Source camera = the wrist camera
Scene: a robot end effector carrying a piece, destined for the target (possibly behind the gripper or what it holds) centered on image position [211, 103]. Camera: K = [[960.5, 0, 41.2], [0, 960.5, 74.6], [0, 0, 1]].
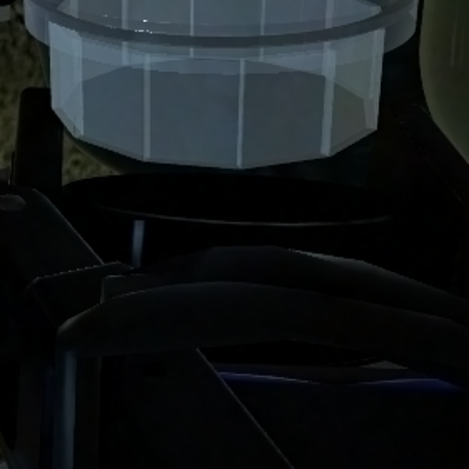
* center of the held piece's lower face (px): (231, 194)
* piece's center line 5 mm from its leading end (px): (230, 226)
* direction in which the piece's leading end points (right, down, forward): [0.02, -1.00, -0.02]
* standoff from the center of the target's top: 15 mm
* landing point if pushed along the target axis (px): (234, 105)

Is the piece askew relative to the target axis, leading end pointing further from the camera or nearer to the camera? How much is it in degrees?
17° further

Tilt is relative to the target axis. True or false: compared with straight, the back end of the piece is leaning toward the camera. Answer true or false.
true
